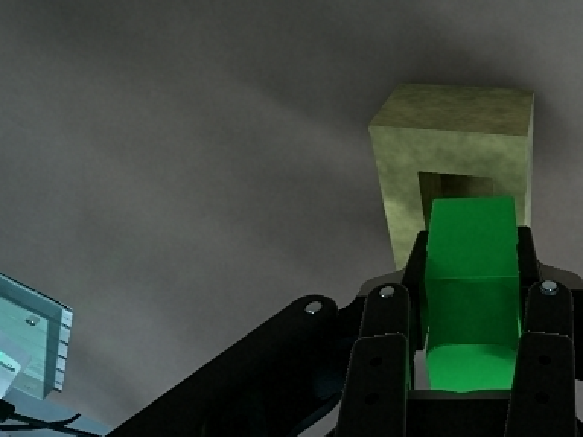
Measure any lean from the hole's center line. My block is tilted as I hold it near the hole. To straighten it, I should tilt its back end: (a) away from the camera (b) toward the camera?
a
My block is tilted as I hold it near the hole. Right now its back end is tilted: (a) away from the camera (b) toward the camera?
b
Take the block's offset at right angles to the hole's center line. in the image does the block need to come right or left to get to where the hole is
left
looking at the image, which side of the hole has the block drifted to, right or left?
right
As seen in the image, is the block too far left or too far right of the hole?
Too far right
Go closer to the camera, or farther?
Farther.
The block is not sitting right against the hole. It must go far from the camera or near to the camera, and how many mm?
Far from the camera, by 2 mm.
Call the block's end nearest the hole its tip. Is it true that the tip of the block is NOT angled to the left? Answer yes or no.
no
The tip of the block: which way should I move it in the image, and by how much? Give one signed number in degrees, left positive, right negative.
-10°
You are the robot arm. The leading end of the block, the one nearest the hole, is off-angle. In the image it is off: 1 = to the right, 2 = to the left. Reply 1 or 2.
2
